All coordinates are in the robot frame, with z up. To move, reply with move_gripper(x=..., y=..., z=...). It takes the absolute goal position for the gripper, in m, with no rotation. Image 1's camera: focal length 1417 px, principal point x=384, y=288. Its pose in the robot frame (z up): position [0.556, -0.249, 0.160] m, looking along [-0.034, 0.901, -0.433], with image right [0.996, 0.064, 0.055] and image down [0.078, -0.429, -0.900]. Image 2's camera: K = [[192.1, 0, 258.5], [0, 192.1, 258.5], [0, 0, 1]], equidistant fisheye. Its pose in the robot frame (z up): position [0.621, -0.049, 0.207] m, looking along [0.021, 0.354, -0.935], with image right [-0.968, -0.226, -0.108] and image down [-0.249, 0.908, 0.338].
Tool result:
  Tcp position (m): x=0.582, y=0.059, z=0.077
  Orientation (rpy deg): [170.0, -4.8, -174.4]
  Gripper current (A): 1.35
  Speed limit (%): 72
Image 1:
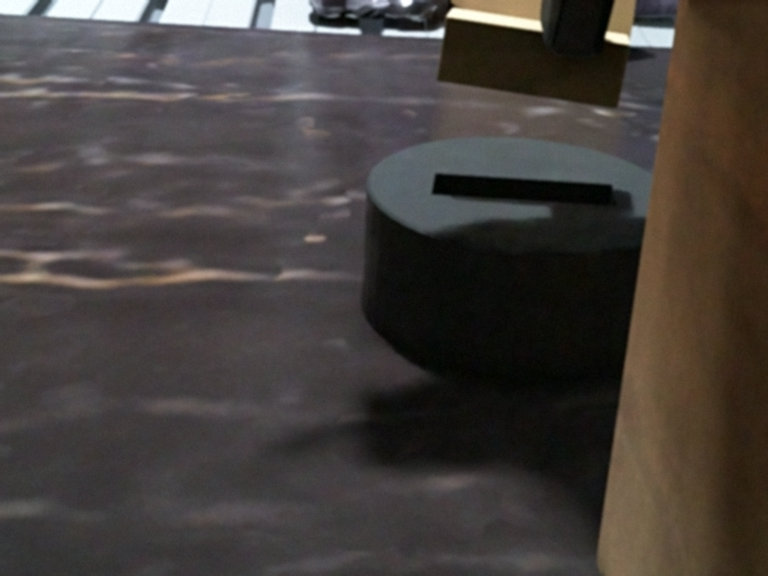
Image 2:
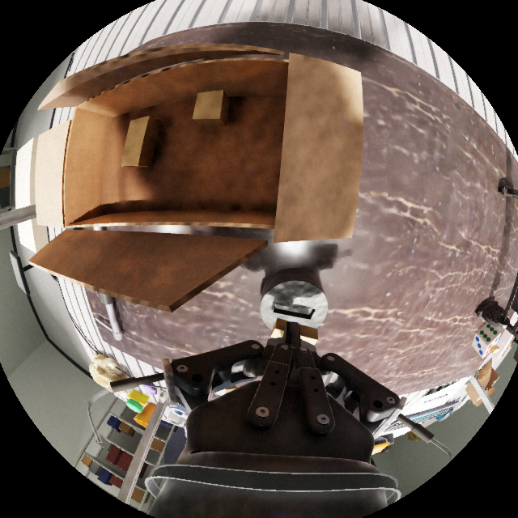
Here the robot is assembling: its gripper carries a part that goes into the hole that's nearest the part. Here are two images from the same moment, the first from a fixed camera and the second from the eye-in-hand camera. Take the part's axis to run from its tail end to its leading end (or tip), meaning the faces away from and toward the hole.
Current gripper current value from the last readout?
1.35 A

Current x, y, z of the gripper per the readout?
x=0.582, y=0.059, z=0.077

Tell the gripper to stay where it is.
move_gripper(x=0.582, y=0.059, z=0.077)
